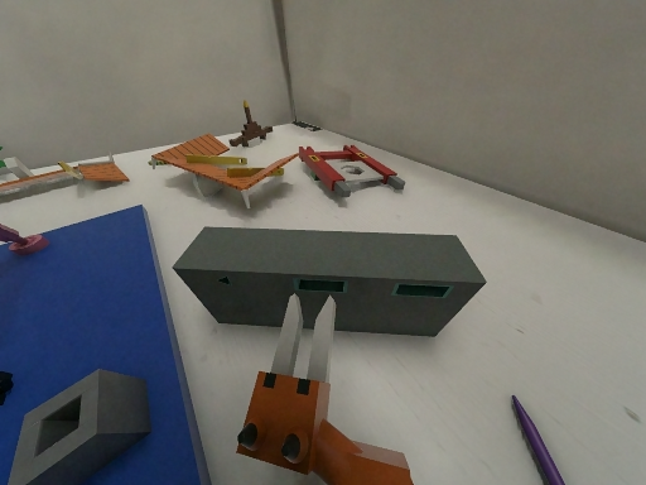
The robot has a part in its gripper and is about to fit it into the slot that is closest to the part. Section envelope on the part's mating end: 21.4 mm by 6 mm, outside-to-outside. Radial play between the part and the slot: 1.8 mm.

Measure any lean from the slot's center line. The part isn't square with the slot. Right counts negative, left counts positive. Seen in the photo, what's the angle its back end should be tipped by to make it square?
-4°
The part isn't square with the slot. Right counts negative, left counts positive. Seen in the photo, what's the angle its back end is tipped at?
4°
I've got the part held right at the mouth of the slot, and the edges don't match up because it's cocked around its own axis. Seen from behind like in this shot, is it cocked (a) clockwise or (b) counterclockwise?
b
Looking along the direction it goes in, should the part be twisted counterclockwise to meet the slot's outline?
No.
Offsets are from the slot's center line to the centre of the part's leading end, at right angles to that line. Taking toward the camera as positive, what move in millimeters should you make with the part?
-7.8 mm
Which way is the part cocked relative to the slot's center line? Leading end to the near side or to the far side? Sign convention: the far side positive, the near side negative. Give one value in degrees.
-12
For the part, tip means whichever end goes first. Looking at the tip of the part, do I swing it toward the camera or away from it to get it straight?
Away
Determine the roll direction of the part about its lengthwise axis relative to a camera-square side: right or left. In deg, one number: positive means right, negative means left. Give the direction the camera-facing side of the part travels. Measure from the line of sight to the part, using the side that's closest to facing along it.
-19
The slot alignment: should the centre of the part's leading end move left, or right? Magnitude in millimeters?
2.9 mm right
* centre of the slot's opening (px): [320, 285]
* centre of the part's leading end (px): [313, 296]
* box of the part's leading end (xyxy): [291, 293, 335, 300]
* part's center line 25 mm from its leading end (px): [303, 356]
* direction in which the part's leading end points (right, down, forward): [0.14, -0.81, 0.57]
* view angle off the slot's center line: 56°
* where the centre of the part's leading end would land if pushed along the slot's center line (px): [315, 276]
